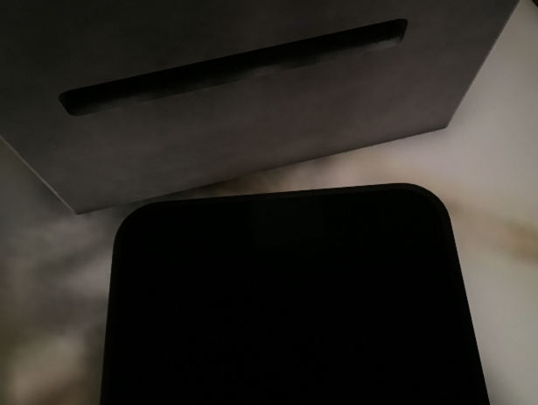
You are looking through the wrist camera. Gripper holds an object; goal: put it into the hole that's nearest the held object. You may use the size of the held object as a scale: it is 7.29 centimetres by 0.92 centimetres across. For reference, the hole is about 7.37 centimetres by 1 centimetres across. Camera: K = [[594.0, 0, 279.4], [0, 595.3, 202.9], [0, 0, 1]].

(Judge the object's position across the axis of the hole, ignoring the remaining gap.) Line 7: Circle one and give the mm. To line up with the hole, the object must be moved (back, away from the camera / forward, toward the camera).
Forward, toward the camera, 19.2 mm

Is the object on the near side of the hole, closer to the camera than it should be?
No

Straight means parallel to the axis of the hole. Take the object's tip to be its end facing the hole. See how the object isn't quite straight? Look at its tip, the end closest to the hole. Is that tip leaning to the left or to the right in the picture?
Right

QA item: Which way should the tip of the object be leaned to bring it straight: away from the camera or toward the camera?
The tip should be leaned 10° toward the camera.

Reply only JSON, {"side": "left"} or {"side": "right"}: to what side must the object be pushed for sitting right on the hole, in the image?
{"side": "left"}

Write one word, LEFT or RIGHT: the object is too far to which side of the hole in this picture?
RIGHT

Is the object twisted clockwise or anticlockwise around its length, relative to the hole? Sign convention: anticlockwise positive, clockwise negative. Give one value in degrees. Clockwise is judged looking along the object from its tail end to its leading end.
2
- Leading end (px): (278, 198)
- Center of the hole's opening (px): (238, 67)
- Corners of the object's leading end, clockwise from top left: (135, 200), (421, 177), (416, 197), (146, 218)
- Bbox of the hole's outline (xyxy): [54, 16, 410, 117]
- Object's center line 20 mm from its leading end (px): (283, 281)
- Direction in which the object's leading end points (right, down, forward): [-0.05, -0.88, 0.48]
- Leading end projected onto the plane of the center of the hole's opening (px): (254, 109)
